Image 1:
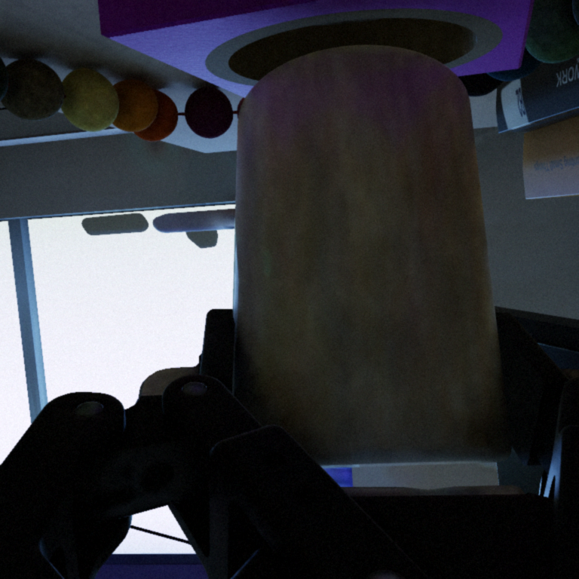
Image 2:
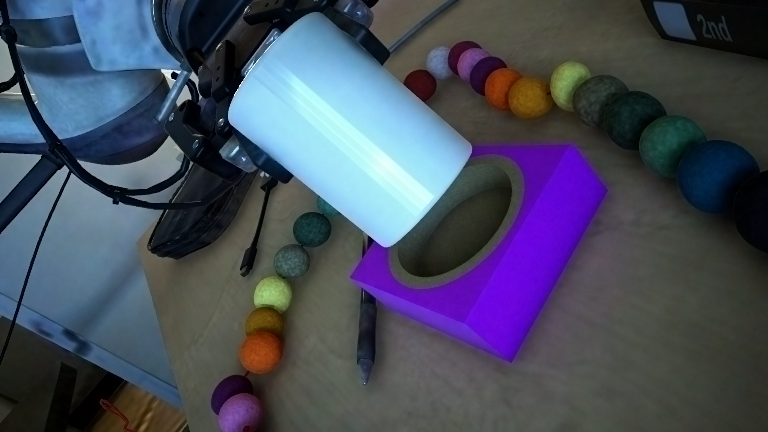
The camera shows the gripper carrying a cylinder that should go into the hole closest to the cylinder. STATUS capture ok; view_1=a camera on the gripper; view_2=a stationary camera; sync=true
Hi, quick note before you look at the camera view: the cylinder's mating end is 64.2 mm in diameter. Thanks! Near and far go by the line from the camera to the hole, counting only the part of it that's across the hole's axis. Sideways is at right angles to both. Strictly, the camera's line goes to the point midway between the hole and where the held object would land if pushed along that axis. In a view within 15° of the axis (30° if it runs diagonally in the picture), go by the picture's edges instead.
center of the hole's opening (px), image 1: x=350, y=57
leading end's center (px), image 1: x=352, y=116
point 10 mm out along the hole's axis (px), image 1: x=352, y=94
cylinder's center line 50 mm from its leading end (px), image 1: x=361, y=287
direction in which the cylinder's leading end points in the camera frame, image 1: [-0.02, -0.95, 0.30]
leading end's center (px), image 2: x=429, y=198
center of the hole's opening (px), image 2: x=450, y=217
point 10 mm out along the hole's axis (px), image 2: x=438, y=205
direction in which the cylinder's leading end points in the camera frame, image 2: [0.76, 0.64, 0.08]
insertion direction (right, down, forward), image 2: [0.65, 0.59, 0.47]
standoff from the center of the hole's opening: 16.2 mm
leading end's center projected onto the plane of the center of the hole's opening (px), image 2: x=449, y=218
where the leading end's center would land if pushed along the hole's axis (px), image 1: x=348, y=57
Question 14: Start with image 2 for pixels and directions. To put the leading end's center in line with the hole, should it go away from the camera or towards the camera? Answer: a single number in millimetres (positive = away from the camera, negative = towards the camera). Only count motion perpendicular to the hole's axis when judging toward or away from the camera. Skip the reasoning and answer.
-0.8
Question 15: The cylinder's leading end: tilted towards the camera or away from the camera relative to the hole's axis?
towards
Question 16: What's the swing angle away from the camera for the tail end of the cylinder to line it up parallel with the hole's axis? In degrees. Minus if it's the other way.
-23.5
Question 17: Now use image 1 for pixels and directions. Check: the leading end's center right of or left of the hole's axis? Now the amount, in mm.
left, 0.5 mm
